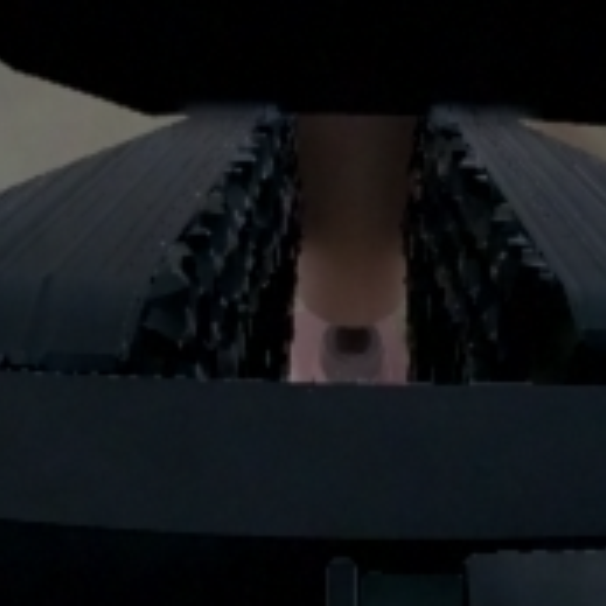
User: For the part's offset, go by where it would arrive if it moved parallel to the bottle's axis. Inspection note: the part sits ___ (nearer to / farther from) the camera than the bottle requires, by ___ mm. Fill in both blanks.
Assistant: Nearer to, 2.4 mm
